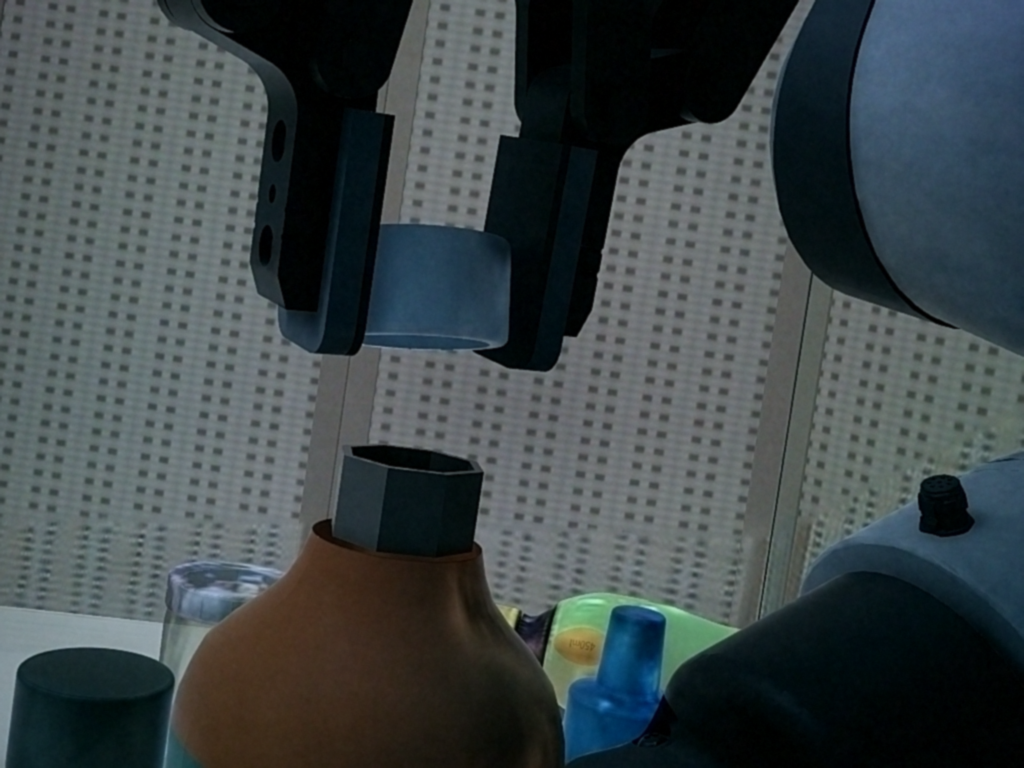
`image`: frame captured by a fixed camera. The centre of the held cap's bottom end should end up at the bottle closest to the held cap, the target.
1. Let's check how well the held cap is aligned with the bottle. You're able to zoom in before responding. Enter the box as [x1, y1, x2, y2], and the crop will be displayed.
[270, 160, 640, 530]
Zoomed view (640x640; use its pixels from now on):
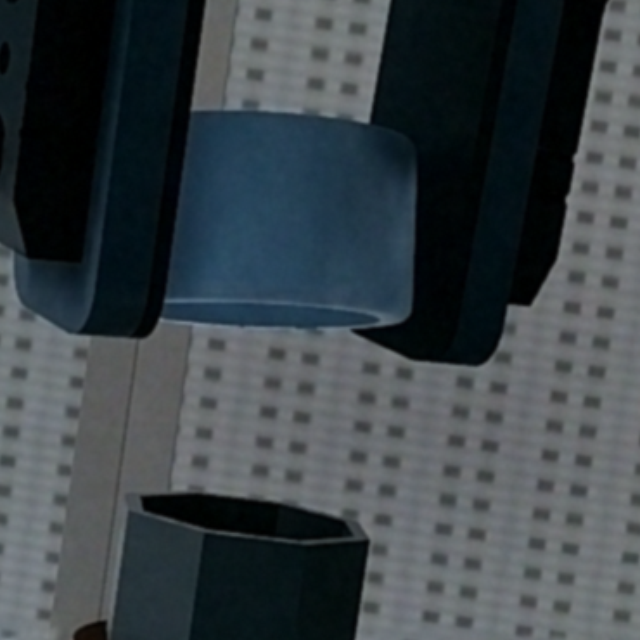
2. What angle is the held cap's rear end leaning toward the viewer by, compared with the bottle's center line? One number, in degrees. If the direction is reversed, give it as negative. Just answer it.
-10.6
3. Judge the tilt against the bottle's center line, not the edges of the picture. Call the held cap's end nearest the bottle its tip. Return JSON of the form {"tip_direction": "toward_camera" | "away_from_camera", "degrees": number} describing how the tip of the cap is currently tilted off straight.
{"tip_direction": "toward_camera", "degrees": 10.6}
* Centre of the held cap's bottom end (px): (255, 315)
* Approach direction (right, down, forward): [-0.15, 0.98, 0.11]
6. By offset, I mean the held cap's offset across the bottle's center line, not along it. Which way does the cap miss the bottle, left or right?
left
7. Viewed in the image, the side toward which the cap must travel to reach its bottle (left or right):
Right
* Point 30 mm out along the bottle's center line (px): (291, 199)
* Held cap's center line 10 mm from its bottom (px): (259, 210)
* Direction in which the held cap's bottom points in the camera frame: [-0.03, 1.00, -0.07]
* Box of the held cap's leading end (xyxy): [98, 298, 411, 330]
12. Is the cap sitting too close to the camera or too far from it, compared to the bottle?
Too far
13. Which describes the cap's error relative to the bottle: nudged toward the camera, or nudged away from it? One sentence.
It's nudged away from the camera.
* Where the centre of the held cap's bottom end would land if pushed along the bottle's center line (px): (227, 507)
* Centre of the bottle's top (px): (246, 515)
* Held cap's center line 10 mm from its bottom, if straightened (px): (270, 210)
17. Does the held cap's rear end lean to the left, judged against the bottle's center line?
Yes
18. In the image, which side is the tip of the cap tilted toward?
Right
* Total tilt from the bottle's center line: 12.1 degrees
